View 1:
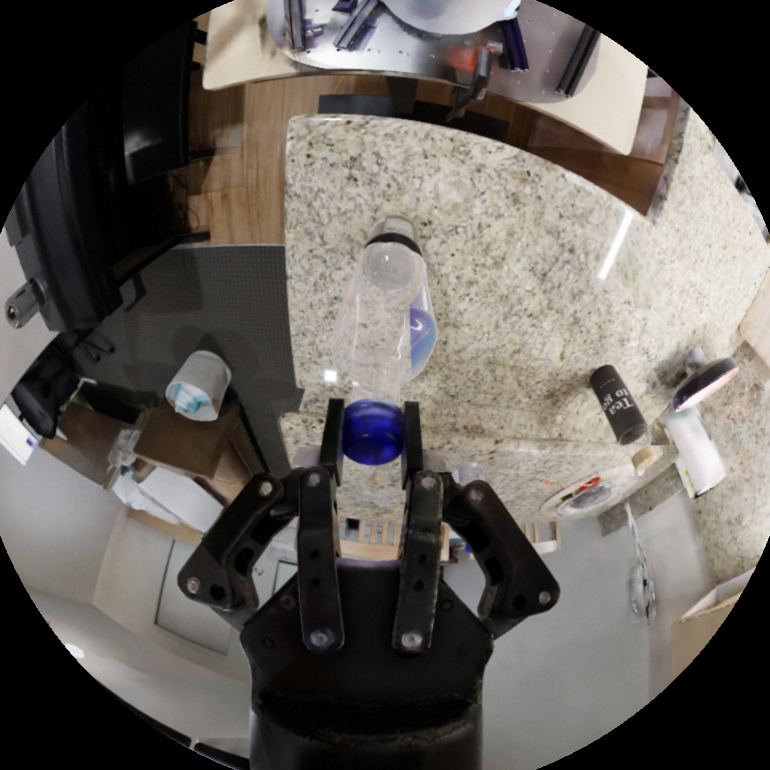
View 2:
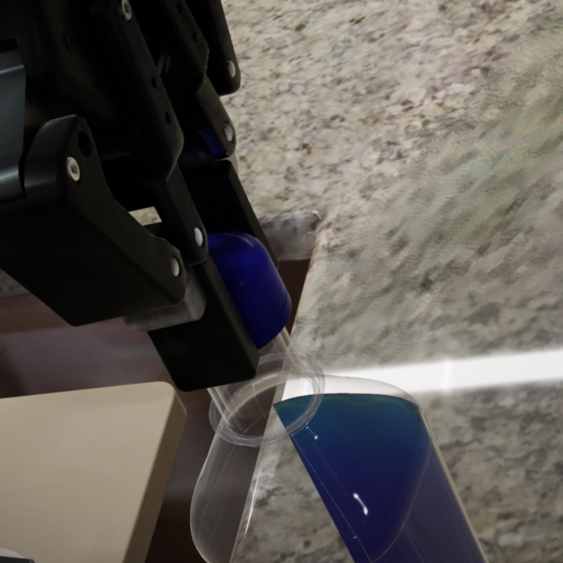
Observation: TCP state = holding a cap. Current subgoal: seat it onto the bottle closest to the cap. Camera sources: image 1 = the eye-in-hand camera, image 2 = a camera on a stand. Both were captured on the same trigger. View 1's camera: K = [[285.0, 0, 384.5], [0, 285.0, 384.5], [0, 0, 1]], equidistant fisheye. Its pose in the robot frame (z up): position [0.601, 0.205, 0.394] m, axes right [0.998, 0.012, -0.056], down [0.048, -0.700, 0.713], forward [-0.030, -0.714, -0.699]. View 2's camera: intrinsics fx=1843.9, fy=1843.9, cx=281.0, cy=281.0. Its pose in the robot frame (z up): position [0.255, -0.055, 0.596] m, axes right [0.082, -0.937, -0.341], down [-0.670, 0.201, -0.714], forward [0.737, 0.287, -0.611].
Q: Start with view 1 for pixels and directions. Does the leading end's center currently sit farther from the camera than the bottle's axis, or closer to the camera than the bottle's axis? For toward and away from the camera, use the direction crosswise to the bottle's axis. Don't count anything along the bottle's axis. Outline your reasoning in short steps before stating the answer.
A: View 1: leading end at (372, 418), bottle at (375, 404)
View 2: leading end at (235, 322), bottle at (237, 342)
Let g be the gap along the axis, d the offset away from view 1's camera, and s the offset to the right in view 1
s ≈ -0.4 mm
In view 1 it looks 6.9 mm out along the axis: 0.76 g + 0.65 d = 6.9
In view 2 it looks 4.8 mm out along the axis: 0.78 g - 0.3 d + 0.55 s = 4.8
Solving: g = 7.3 mm, d = 2.1 mm
Answer: Farther
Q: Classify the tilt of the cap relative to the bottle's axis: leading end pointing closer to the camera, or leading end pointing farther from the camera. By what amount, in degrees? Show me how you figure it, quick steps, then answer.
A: If it were straight, the cap would be seen about 53° from end-on
It's seen about 52° from end-on
Its rear end leans 53 - 52 = 1° closer to the camera, so its leading end points farther from the camera
Answer: 1° farther
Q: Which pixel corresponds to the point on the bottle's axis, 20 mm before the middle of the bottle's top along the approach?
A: (371, 437)
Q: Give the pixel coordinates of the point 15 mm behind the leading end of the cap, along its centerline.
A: (372, 443)
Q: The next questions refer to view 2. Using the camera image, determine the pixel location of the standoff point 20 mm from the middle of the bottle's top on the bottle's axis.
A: (209, 286)
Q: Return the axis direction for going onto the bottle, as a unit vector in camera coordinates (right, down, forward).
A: [0.34, 0.71, 0.61]
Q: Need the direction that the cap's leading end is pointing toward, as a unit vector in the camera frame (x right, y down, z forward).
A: [0.34, 0.75, 0.57]
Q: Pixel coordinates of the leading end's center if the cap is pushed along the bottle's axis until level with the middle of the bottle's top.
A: (245, 342)
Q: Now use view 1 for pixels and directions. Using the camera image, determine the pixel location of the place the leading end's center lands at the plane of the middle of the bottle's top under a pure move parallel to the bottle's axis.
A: (374, 407)
